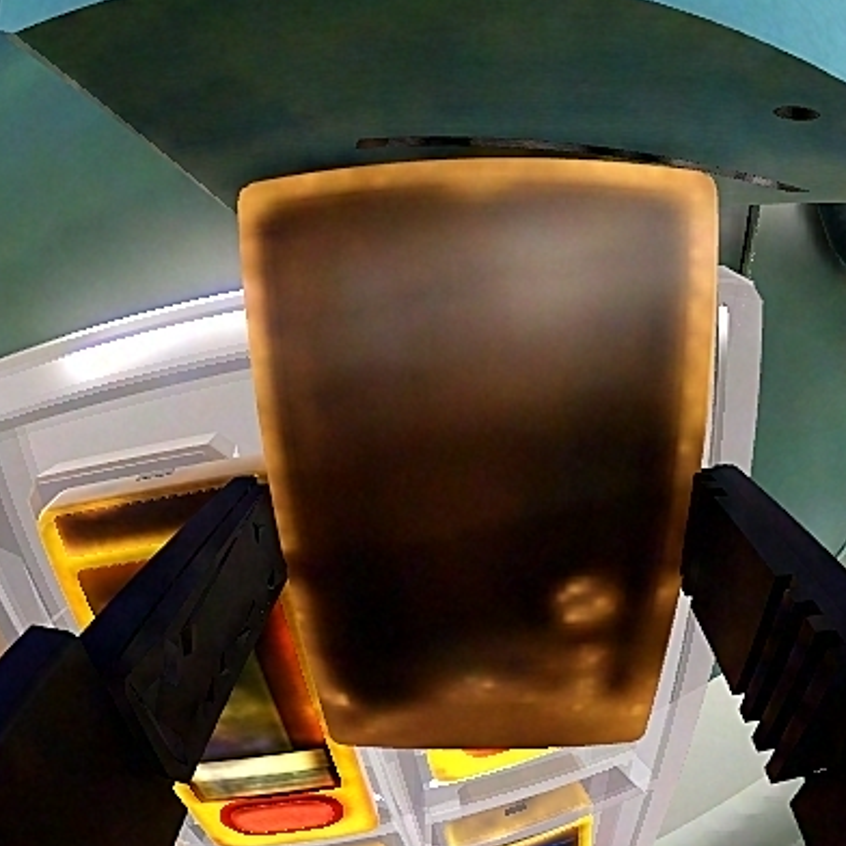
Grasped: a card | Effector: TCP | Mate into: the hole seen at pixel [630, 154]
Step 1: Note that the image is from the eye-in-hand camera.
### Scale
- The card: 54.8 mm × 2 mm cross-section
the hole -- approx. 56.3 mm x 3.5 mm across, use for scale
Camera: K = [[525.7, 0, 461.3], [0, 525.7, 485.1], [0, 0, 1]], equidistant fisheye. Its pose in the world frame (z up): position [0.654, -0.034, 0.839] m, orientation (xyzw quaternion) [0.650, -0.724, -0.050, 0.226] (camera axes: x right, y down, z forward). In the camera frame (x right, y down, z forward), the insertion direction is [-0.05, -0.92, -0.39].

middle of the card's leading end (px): (476, 160)
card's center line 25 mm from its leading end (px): (482, 378)
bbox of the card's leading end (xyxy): [238, 173, 715, 187]
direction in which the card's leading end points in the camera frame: [-0.03, -0.92, -0.39]
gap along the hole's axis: 1.6 mm
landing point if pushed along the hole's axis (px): (475, 146)
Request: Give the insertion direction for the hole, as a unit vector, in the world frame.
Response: [1.00, 0.00, 0.00]
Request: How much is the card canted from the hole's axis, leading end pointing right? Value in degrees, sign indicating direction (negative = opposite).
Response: 1
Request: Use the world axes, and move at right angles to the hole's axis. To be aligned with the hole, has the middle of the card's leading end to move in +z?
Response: yes
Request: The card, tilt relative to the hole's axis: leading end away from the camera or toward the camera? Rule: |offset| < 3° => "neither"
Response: neither
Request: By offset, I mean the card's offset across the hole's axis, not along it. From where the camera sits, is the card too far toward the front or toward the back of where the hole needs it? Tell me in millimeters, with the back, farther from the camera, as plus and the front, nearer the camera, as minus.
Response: -5.9 mm
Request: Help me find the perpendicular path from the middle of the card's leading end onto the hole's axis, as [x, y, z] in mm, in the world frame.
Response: [0.0, -18.3, 2.2]
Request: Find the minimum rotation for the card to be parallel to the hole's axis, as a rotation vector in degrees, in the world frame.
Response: [0, 0, 1]
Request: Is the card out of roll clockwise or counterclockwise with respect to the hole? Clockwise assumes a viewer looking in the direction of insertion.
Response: counterclockwise
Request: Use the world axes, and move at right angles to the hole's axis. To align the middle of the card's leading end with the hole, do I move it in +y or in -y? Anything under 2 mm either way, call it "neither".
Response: -y
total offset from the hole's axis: 18.4 mm
